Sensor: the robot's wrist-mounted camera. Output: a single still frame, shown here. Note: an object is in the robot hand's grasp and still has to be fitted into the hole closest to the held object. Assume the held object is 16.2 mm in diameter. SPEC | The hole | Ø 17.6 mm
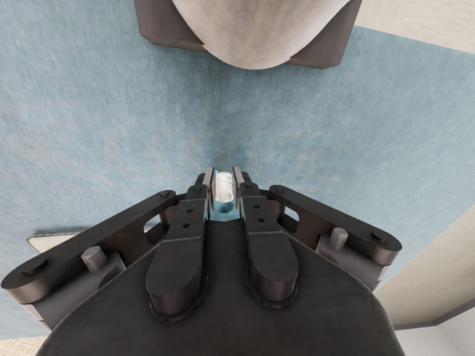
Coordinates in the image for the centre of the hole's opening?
(224, 206)
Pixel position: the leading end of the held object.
(224, 198)
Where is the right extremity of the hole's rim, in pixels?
(234, 205)
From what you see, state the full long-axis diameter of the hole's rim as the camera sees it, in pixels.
19 px
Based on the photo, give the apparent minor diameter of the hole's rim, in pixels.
13 px
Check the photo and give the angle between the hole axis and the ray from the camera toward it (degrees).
49.6°
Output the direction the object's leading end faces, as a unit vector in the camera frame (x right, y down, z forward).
[-0.01, 0.94, 0.33]
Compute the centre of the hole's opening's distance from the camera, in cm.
13.8 cm
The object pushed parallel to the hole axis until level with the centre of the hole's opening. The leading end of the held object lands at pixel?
(224, 206)
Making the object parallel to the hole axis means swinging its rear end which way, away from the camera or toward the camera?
toward
